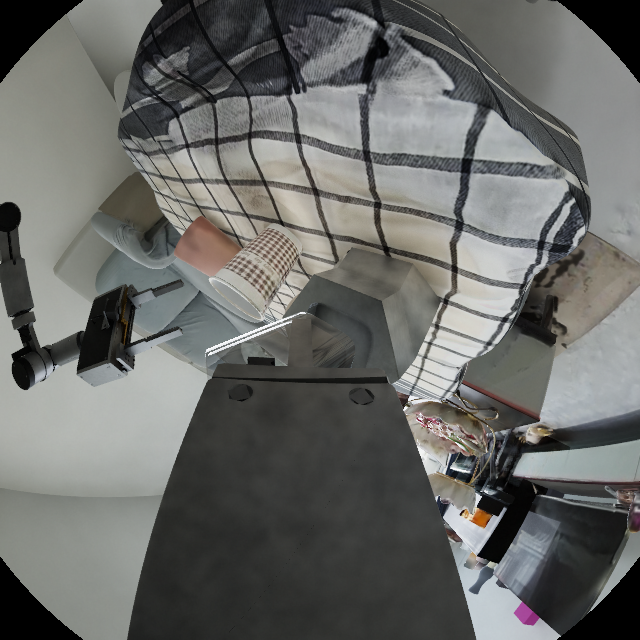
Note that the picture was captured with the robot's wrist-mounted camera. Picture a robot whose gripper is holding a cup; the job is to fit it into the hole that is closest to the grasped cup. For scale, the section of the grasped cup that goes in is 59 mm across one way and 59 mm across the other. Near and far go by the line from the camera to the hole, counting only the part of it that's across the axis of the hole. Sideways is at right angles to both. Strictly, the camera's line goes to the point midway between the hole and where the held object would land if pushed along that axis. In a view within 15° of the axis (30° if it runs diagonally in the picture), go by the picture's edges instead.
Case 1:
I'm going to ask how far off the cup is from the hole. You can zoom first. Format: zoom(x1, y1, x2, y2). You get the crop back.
zoom(270, 290, 440, 460)
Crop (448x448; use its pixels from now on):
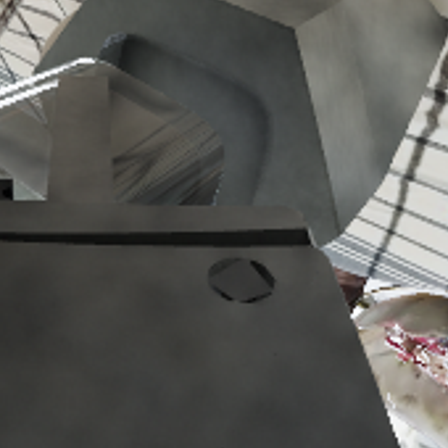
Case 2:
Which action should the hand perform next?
Turn the cup 3.2° counterclockwise, as seen from its tail end. Then guide it straight in.
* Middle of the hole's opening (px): (168, 147)
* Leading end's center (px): (136, 165)
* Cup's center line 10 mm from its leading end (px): (115, 178)
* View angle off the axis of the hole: 42.8°
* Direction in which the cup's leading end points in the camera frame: [0.62, -0.31, 0.72]
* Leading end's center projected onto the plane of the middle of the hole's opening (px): (167, 145)
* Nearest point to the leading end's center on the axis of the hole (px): (138, 166)
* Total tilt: 1.2°
